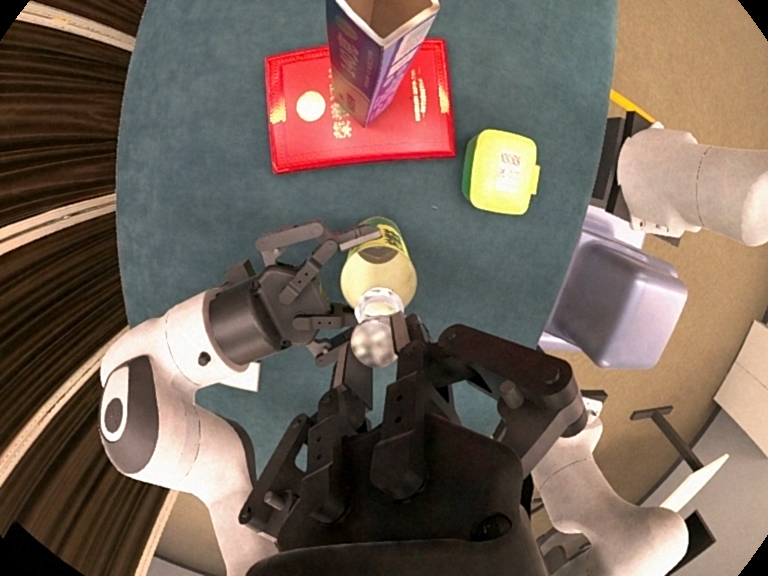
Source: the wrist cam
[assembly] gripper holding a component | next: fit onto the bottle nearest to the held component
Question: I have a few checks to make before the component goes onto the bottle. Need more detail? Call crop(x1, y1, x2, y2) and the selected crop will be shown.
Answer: crop(350, 260, 450, 360)
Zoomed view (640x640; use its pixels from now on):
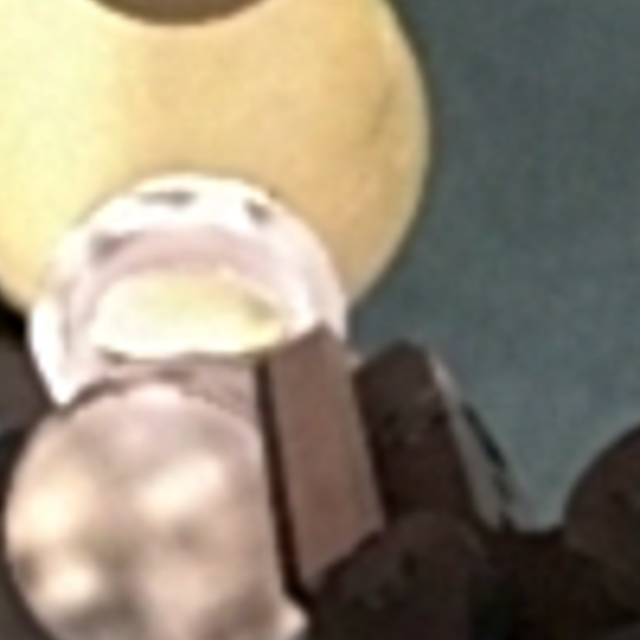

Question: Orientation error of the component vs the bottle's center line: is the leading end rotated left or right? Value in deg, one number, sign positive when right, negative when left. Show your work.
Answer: Leading end at [193, 505]
10 mm back along its center line: [166, 530]
If it were straight, that would be at [196, 568]
The difference has a component of 27.3 px left
At about 12.07 px/mm, that's 27.3 / 12.07 = 2.3 mm
Its rear end leans asin(2.3 / 10) = 13° that way, so its leading end points right
Final answer: +13

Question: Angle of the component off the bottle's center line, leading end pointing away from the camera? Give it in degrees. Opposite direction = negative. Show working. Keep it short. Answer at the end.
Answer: Leading end at [193, 505]
10 mm back along its center line: [166, 530]
If it were straight, that would be at [196, 568]
The difference has a component of 34.3 px toward the camera
At about 10.05 px/mm, that's 34.3 / 10.05 = 3.4 mm
Its rear end leans asin(3.4 / 10) = 20° that way, so its leading end points away from the camera
Final answer: +20

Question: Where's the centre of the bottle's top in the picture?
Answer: [190, 376]

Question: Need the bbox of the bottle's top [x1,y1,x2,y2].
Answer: [64, 262, 315, 485]

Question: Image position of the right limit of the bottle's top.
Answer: [317, 370]

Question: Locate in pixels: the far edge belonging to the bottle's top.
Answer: [195, 485]

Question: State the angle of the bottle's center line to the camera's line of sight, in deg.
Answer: 28°

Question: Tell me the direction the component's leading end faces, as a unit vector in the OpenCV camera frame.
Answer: [0.21, -0.05, 0.98]

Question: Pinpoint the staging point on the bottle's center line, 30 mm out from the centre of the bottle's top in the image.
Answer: [199, 543]

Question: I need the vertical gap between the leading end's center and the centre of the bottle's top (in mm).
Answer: 24.0 mm

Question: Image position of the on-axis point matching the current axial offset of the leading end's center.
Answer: [197, 506]

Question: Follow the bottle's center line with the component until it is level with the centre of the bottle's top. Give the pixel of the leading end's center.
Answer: [186, 376]

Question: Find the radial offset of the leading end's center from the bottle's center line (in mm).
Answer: 0.4 mm
